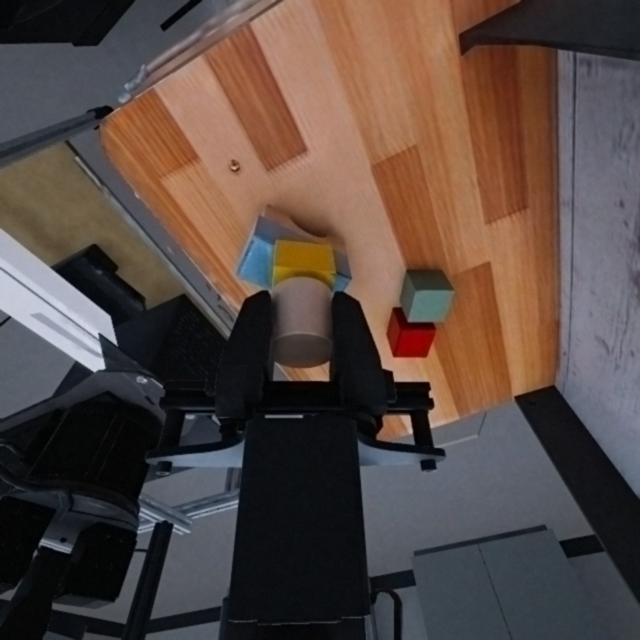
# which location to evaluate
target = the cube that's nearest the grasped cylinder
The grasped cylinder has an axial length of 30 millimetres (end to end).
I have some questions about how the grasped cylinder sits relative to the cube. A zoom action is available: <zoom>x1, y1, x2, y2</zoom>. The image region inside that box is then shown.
<zoom>210, 200, 380, 370</zoom>
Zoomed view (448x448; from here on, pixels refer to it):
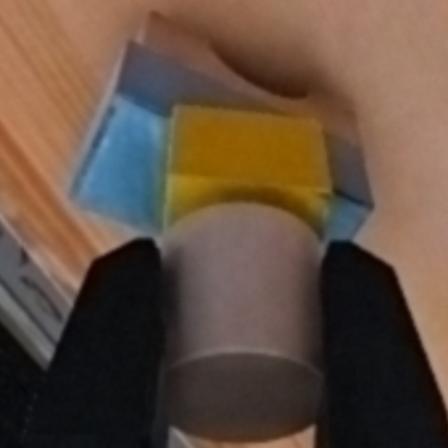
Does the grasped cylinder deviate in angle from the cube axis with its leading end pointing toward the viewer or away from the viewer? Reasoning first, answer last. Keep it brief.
Leading end at (240, 254)
30 mm back along its center line: (239, 400)
If it were straight, that would be at (242, 369)
The difference has a component of 34.5 px away from the viewer
At about 4.66 px/mm, that's 34.5 / 4.66 = 7.4 mm
Its tail end leans asin(7.4 / 30) = 14° that way, so its leading end points toward the viewer
Answer: Toward
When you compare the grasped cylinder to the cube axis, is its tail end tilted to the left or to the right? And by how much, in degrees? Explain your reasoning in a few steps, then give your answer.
Leading end at (240, 254)
30 mm back along its center line: (239, 400)
If it were straight, that would be at (242, 369)
The difference has a component of 4.2 px to the left
At about 6.46 px/mm, that's 4.2 / 6.46 = 0.7 mm
Its tail end leans asin(0.7 / 30) = 1° that way, so its leading end points to the right
Answer: Left, 1 deg
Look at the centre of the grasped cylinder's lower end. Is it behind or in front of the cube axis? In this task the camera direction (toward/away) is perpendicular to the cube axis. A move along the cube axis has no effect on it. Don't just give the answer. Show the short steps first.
Leading end at (240, 254), cube at (242, 251)
Gap along the axis ≈ 5.4 mm
Pushed straight on, it lands at (240, 237)
Its miss has a component of 14.2 px toward the viewer
Scale that way ≈ 4.48 px/mm
Offset = 14.2 / 4.48 = 3.2 mm
Answer: In front
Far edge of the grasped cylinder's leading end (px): (242, 304)
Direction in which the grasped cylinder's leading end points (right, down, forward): [-0.02, -0.81, 0.59]
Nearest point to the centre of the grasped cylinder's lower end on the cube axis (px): (242, 269)
